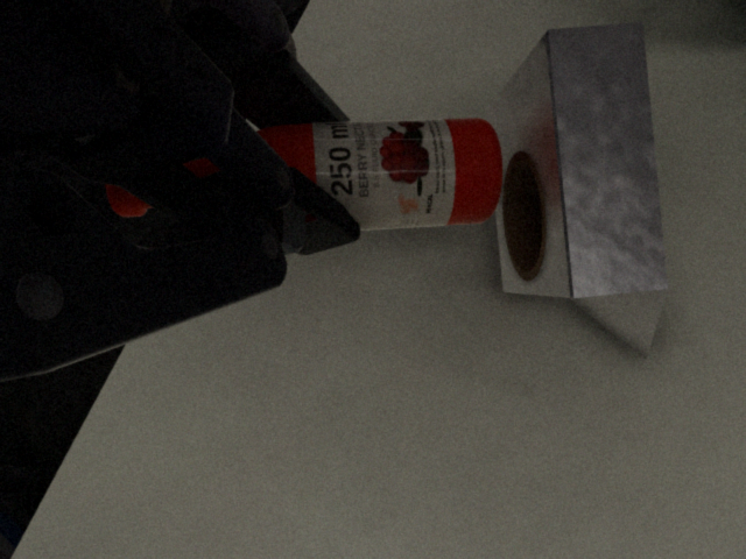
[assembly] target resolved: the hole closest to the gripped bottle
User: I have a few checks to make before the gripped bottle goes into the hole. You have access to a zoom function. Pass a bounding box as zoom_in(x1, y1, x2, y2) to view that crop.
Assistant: zoom_in(240, 0, 640, 400)
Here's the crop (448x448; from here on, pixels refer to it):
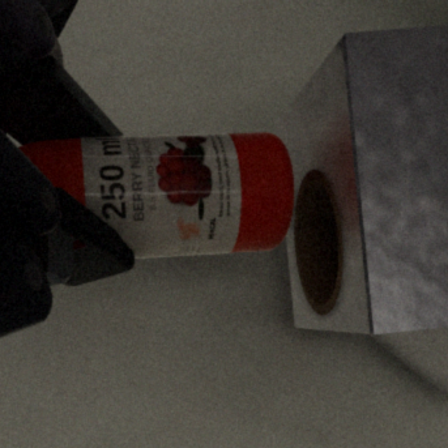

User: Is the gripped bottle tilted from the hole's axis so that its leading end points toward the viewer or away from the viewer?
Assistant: Away

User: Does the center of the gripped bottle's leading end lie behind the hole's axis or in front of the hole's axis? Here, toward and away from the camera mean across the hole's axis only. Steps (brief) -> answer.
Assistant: Leading end at (277, 192), hole at (315, 243)
Gap along the axis ≈ 8.3 mm
Pushed straight in, it lands at (307, 189)
Its miss has a component of 6.0 px away from the viewer
Scale that way ≈ 1.18 px/mm
Offset = 6.0 / 1.18 = 5.1 mm
So: Behind
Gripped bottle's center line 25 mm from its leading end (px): (188, 196)
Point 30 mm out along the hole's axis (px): (206, 253)
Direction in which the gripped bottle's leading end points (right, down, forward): [0.99, -0.07, 0.12]
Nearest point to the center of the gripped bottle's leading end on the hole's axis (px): (285, 246)
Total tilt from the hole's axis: 5 deg
